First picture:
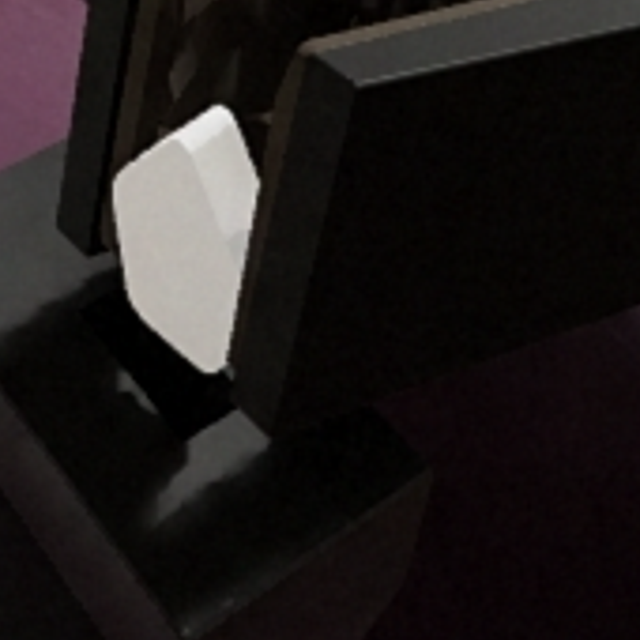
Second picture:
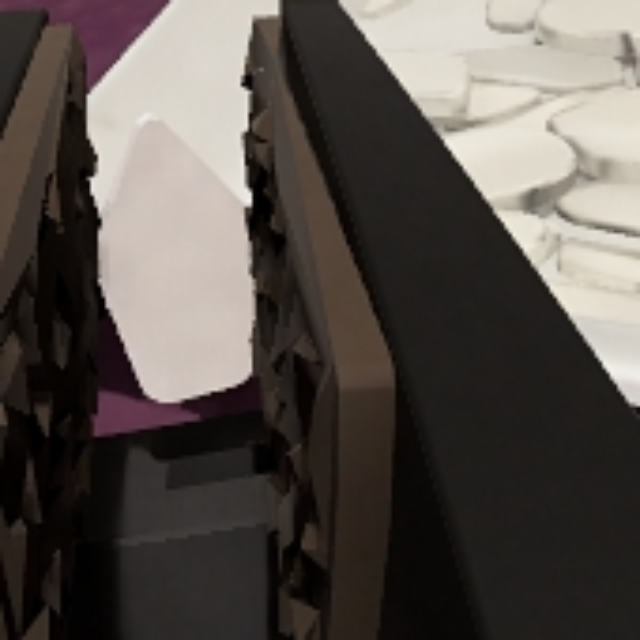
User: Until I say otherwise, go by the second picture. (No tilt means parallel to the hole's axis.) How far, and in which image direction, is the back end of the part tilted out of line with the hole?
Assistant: 2° to the right
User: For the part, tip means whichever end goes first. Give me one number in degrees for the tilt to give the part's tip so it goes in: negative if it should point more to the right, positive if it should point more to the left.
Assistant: -2°
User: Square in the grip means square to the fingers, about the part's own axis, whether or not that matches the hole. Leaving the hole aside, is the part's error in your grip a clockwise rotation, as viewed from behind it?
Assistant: No
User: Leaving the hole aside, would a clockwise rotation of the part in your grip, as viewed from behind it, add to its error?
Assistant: No
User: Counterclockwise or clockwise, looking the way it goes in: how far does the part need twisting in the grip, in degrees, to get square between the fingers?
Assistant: clockwise, 9 degrees
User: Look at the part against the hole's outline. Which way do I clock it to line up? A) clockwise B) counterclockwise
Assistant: A
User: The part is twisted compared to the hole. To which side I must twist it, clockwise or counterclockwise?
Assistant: Clockwise
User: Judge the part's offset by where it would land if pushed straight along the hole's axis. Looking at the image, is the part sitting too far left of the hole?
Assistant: Yes
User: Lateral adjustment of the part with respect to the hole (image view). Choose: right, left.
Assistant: Right
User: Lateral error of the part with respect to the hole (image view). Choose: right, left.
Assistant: Left
